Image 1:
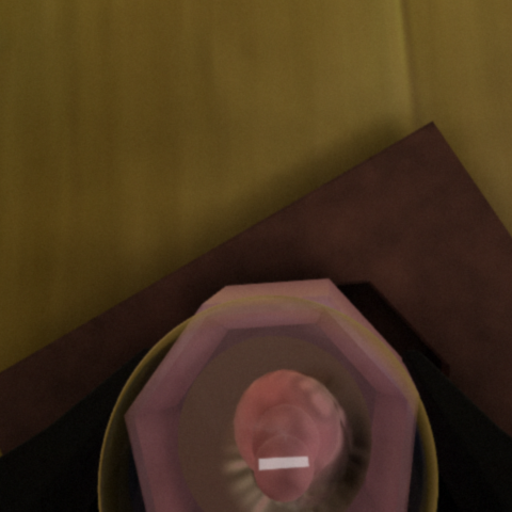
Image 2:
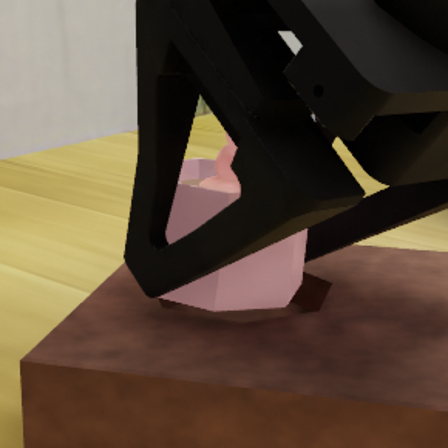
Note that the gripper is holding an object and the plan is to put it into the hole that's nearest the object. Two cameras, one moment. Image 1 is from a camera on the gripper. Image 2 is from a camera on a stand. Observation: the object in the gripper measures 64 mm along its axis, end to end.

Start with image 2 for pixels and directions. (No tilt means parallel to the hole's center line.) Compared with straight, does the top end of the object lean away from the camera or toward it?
away

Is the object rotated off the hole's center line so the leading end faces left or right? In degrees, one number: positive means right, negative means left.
-5

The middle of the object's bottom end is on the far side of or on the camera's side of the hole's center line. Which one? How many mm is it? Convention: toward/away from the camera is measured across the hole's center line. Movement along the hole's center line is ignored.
Camera's side, 4.0 mm

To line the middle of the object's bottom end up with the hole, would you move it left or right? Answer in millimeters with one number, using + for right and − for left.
6.9
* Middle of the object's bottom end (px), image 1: [284, 394]
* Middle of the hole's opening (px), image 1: [323, 405]
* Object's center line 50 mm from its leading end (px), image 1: [274, 461]
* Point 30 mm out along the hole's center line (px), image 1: [314, 432]
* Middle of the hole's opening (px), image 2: [240, 288]
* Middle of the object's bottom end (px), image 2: [215, 284]
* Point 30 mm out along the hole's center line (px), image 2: [242, 185]
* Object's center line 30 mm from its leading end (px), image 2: [226, 179]
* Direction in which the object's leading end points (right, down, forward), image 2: [-0.07, 0.95, 0.31]
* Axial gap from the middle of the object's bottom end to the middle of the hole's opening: 2.5 mm
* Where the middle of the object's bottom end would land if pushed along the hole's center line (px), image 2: [215, 292]
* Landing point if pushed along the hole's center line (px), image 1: [286, 392]
